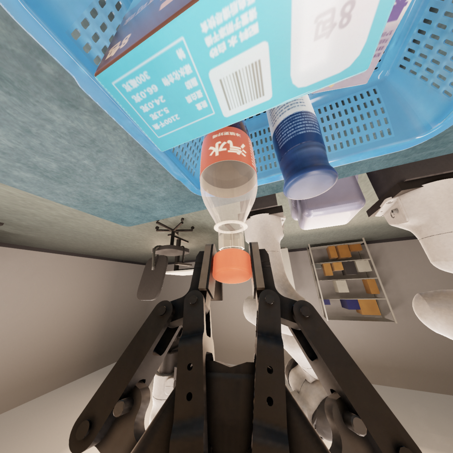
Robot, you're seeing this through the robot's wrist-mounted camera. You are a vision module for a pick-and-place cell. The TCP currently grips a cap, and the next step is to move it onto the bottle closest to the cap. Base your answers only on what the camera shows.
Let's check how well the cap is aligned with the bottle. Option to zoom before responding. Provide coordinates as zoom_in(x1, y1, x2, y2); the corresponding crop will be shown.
zoom_in(180, 200, 280, 300)
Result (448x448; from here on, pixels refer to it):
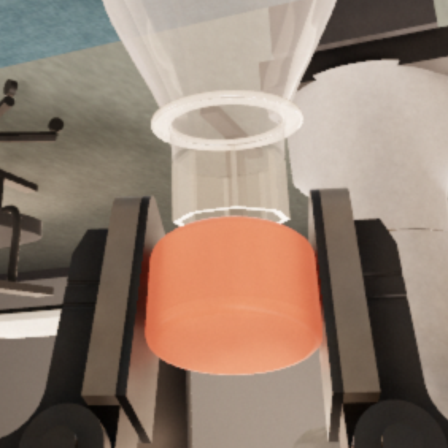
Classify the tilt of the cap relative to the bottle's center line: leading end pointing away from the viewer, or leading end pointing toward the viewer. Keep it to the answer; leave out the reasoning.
away
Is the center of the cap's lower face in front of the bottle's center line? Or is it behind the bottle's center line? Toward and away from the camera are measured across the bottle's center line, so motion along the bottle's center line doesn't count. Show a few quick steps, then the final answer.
Leading end at (232, 255), bottle at (231, 221)
Gap along the axis ≈ 9.9 mm
Pushed straight on, it lands at (229, 202)
Its miss has a component of 18.3 px toward the viewer
Scale that way ≈ 1.22 px/mm
Offset = 18.3 / 1.22 = 15.0 mm
Answer: in front
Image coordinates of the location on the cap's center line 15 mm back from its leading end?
(234, 336)
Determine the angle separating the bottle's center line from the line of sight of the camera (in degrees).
77 deg
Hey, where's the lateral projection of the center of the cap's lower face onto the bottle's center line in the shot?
(234, 269)
